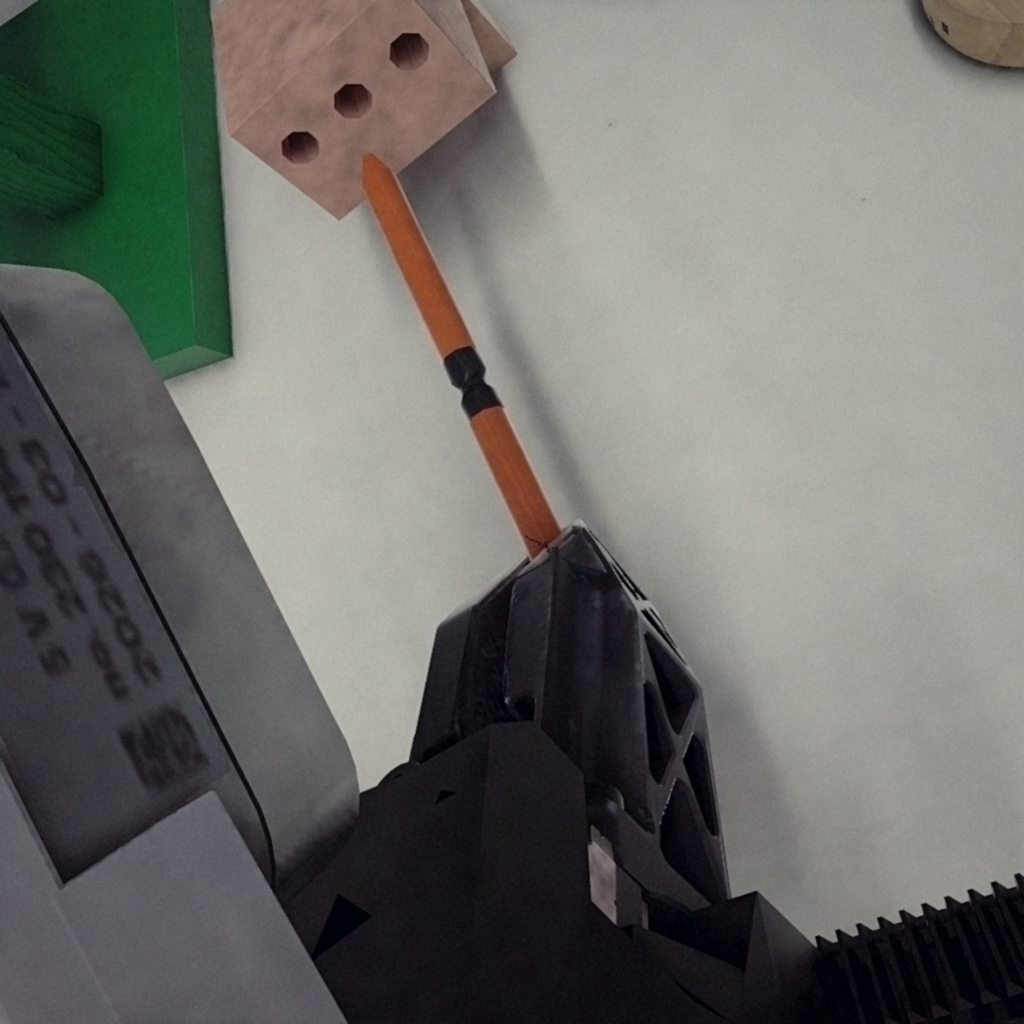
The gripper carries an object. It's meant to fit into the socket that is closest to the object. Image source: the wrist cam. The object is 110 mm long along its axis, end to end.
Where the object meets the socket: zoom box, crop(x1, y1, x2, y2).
crop(260, 50, 560, 350)
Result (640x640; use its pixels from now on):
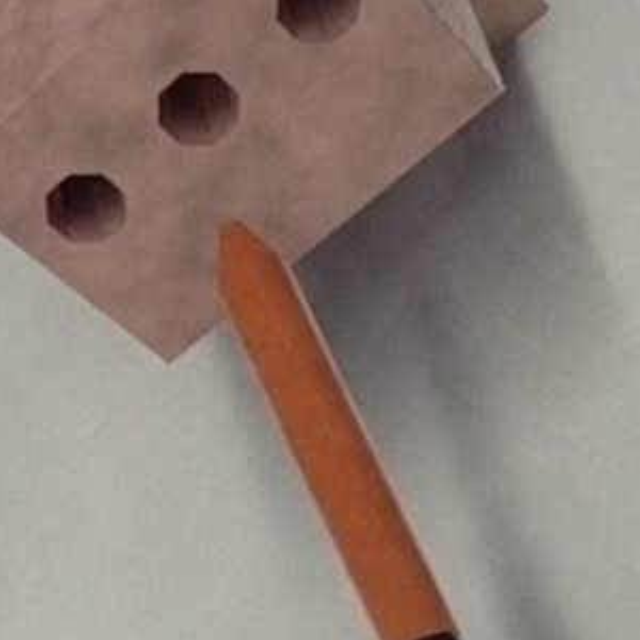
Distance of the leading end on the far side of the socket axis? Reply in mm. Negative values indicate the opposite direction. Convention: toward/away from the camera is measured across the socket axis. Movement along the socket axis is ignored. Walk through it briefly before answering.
Leading end at x=230, y=230, socket at x=198, y=109
Gap along the axis ≈ 18.8 mm
Pushed straight in, it lands at x=198, y=107
Its miss has a component of 2.4 px closer to the camera
Scale that way ≈ 9.32 px/mm
Offset = 2.4 / 9.32 = 0.3 mm
Answer: -0.3
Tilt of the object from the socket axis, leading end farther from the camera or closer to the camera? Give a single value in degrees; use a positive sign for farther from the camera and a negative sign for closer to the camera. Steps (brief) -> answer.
Leading end at x=230, y=230
30 mm back along its center line: x=347, y=485
If it were straight, that would be at x=289, y=455
The difference has a component of 50.2 px farther from the camera
At about 8.57 px/mm, that's 50.2 / 8.57 = 5.9 mm
Its tail end leans asin(5.9 / 30) = 11° that way, so its leading end points closer to the camera
Answer: -11
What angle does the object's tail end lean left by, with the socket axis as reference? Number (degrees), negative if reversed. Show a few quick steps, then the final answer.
Leading end at x=230, y=230
30 mm back along its center line: x=347, y=485
If it were straight, that would be at x=289, y=455
The difference has a component of 49.3 px right
At about 11.54 px/mm, that's 49.3 / 11.54 = 4.3 mm
Its tail end leans asin(4.3 / 30) = 8° that way, so its leading end points left
Answer: -8
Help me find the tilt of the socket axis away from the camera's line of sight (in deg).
35
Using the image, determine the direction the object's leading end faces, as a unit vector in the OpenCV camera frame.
[-0.39, -0.87, 0.31]
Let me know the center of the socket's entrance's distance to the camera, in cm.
21.3 cm
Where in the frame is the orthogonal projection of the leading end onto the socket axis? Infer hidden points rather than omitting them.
x=231, y=232
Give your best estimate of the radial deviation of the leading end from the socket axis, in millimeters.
0.3
